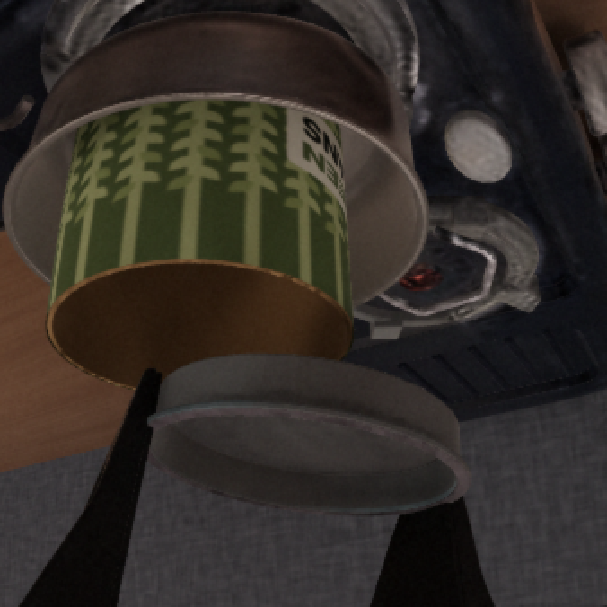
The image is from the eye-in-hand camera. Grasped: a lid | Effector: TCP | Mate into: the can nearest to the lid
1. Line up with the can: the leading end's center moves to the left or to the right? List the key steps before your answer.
Leading end at [307, 419], can at [199, 341]
Gap along the axis ≈ 17.5 mm
Pushed straight in, it lands at [305, 338]
Its miss has a component of 106.6 px to the right
Scale that way ≈ 4.92 px/mm
Offset = 106.6 / 4.92 = 21.7 mm
Final answer: left
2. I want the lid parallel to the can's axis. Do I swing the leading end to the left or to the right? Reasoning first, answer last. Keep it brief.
Leading end at [307, 419]
10 mm back along its center line: [301, 468]
If it were straight, that would be at [309, 469]
The difference has a component of 7.9 px to the left
At about 5.26 px/mm, that's 7.9 / 5.26 = 1.5 mm
Its tail end leans asin(1.5 / 10) = 9° that way, so its leading end points to the right
Final answer: left
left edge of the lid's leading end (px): [159, 397]
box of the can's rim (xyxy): [52, 263, 346, 395]
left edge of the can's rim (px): [55, 341]
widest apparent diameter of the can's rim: 294 px
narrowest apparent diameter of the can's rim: 132 px
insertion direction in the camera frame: [-0.04, -0.93, 0.37]
